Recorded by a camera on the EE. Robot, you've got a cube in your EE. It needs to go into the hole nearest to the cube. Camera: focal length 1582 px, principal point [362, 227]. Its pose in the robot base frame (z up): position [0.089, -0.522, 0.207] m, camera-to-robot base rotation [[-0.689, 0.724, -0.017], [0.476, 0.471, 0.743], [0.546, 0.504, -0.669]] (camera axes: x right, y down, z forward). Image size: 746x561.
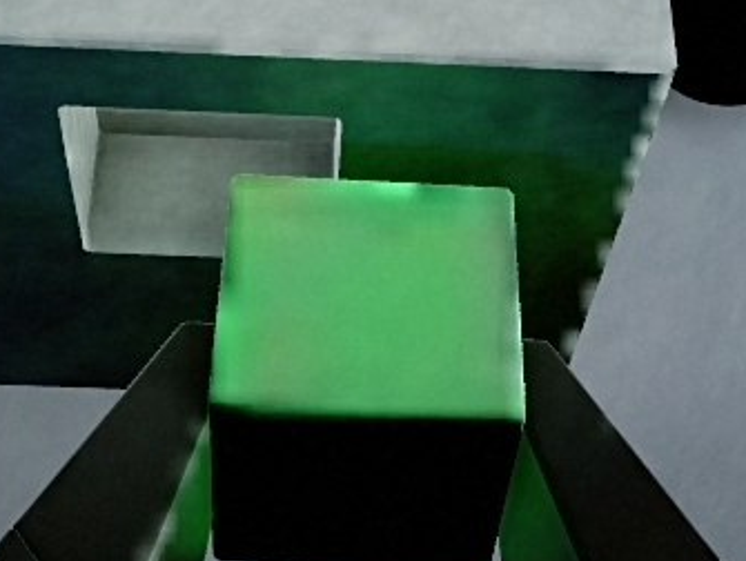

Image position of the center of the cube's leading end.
[365, 267]
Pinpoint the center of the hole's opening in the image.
[204, 189]
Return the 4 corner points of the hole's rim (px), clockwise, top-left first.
[56, 105], [342, 117], [332, 261], [83, 251]
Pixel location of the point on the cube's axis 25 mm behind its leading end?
[359, 477]
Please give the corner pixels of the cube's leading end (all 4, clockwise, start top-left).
[231, 169], [514, 184], [482, 354], [233, 341]
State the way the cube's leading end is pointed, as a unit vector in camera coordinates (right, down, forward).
[0.02, -0.75, 0.66]
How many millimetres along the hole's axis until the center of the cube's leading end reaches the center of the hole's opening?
9.2 mm
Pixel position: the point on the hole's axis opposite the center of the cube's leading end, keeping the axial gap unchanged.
[198, 264]
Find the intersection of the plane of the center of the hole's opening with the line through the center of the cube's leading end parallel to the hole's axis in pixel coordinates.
[366, 192]
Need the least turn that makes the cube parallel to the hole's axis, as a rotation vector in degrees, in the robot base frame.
[-7, 4, 5]
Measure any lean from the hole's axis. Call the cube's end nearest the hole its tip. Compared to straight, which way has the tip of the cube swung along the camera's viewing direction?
Away from the camera
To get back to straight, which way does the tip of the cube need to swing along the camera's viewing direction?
Toward the camera
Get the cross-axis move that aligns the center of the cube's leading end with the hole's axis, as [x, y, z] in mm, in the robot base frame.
[11.5, -8.3, -9.4]
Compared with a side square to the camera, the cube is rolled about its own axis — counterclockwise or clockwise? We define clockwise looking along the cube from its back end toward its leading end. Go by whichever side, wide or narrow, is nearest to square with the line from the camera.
Clockwise
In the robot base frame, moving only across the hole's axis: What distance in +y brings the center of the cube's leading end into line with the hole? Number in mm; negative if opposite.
-8.3
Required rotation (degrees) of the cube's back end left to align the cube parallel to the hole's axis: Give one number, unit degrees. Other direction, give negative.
-1
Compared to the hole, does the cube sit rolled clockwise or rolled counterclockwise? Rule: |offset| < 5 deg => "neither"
neither
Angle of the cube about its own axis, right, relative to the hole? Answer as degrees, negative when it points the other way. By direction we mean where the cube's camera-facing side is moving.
0
